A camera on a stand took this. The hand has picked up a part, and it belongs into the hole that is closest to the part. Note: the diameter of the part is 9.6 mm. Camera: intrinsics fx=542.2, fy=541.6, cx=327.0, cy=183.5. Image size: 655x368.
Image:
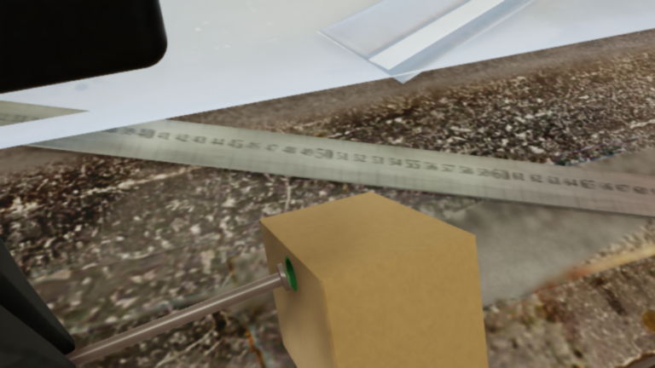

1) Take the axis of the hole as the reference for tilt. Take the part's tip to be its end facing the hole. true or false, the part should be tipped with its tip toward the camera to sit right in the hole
false

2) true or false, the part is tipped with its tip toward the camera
true

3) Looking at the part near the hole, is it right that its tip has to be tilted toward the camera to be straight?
No

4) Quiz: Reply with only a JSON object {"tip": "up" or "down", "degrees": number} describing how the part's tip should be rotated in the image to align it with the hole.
{"tip": "down", "degrees": 5}

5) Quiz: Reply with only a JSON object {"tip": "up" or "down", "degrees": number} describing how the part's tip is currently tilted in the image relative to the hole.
{"tip": "up", "degrees": 5}
